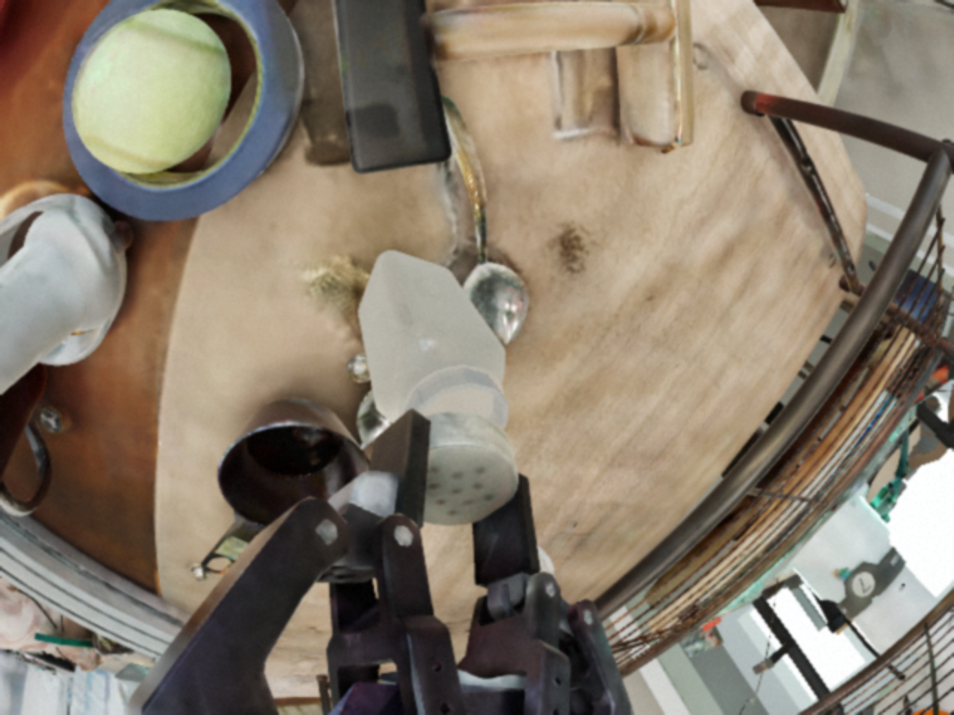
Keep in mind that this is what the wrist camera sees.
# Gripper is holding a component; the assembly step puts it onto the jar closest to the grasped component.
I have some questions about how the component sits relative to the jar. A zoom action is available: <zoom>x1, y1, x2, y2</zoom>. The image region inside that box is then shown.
<zoom>320, 350, 560, 590</zoom>
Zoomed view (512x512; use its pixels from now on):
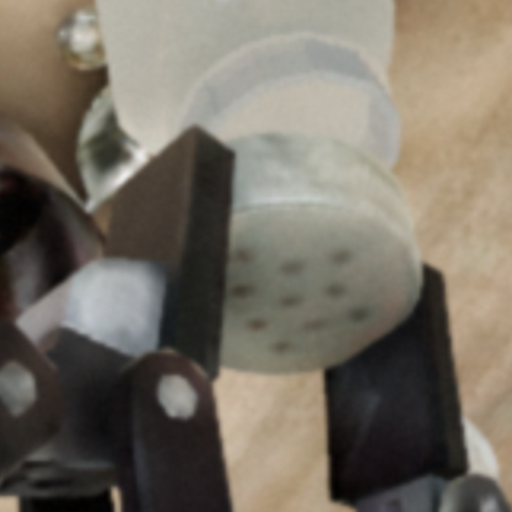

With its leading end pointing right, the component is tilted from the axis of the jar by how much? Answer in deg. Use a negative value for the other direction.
12

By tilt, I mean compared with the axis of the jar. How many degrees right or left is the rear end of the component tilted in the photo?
12° left.

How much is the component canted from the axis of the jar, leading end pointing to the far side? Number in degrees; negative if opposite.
4

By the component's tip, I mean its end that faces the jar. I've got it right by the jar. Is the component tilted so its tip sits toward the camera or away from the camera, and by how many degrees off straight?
Tip away from the camera, 4°

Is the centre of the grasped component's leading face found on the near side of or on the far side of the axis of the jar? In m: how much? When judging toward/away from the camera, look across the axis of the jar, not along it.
Far side, 0.0062 m

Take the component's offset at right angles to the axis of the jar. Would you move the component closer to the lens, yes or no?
Yes

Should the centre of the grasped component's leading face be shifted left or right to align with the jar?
Right

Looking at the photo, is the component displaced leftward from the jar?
Yes

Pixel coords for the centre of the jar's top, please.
(298, 161)

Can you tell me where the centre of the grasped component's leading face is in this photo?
(280, 224)

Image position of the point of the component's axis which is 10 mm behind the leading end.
(283, 271)

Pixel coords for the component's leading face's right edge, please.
(405, 192)

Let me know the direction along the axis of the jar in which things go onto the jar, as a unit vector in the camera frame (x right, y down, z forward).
[-0.31, -0.53, 0.79]

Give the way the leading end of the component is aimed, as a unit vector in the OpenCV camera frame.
[-0.10, -0.55, 0.83]

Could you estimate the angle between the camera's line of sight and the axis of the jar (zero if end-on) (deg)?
45 deg

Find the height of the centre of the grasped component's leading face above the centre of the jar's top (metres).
0.0054 m

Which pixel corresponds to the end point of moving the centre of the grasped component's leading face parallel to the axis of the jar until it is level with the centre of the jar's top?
(271, 200)
